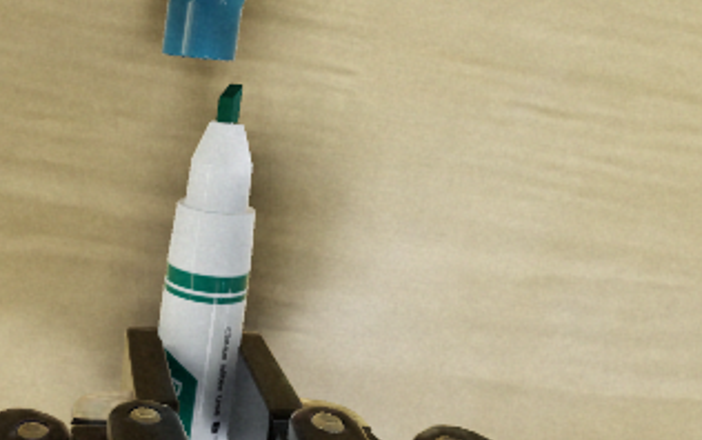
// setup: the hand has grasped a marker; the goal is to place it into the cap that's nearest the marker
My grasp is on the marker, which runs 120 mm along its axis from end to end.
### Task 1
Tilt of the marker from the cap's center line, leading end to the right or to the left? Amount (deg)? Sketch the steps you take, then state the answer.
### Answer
Leading end at (233, 83)
50 mm back along its center line: (202, 322)
If it were straight, that would be at (200, 323)
The difference has a component of 2.4 px to the right
At about 4.77 px/mm, that's 2.4 / 4.77 = 0.5 mm
Its back end leans asin(0.5 / 50) = 1° that way, so its leading end points to the left
Answer: left, 1°
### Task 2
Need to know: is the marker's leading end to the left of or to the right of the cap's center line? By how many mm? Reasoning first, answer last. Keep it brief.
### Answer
Leading end at (233, 83), cap at (197, 58)
Gap along the axis ≈ 4.3 mm
Pushed straight in, it lands at (237, 61)
Its miss has a component of 39.3 px to the right
Scale that way ≈ 5.1 px/mm
Offset = 39.3 / 5.1 = 7.7 mm
Answer: right, 7.7 mm
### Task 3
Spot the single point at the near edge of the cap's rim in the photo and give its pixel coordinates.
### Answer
(197, 57)
